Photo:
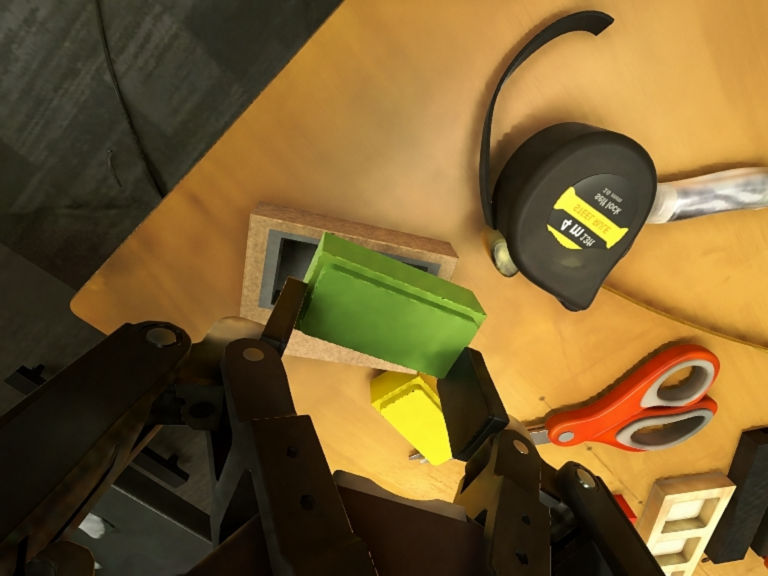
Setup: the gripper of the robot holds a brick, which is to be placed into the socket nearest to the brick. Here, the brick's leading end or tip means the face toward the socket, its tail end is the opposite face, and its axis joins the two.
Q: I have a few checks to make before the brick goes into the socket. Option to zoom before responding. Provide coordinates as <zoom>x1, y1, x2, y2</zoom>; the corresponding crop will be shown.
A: <zoom>210, 60, 590, 440</zoom>
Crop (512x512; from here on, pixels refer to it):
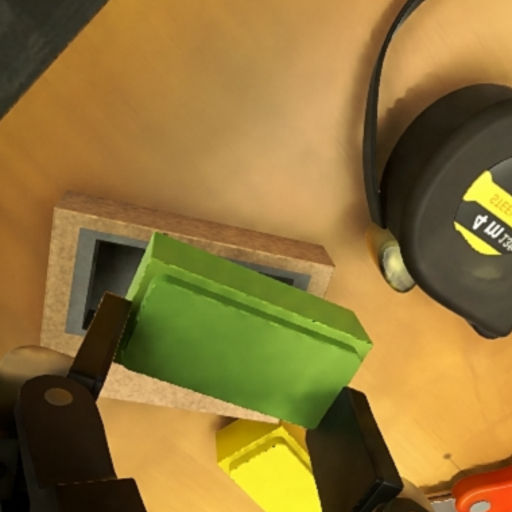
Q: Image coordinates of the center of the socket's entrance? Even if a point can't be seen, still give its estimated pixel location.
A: (187, 304)
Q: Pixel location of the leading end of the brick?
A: (235, 317)
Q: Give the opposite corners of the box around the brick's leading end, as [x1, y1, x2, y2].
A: [114, 229, 353, 391]
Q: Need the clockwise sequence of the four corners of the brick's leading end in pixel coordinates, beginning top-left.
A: (153, 229), (353, 311), (303, 391), (114, 324)
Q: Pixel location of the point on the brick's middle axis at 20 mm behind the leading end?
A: (241, 353)
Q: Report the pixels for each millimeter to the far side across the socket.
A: 2.6
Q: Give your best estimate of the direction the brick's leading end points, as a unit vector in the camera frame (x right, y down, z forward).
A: [-0.08, -0.46, 0.89]
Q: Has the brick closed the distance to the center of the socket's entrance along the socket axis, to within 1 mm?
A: no
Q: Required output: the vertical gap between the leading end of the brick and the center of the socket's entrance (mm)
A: 22 mm
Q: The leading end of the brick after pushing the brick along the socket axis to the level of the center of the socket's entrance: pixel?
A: (230, 285)
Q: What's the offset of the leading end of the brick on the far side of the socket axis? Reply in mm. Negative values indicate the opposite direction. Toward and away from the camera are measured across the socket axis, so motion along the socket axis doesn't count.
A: -6
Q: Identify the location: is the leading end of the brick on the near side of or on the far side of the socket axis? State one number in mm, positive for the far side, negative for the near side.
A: -6
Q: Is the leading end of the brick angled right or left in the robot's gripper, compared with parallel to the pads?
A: left
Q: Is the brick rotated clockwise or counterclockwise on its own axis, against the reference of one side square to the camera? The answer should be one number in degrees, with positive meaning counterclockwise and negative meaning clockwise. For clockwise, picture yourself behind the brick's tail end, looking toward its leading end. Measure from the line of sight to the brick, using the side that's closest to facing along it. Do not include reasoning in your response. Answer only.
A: -33
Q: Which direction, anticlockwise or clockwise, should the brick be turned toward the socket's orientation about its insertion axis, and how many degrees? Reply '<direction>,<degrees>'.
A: anticlockwise,11
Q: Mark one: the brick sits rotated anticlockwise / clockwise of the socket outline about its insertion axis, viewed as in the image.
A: clockwise
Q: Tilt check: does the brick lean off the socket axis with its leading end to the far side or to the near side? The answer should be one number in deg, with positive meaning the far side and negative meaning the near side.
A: 1
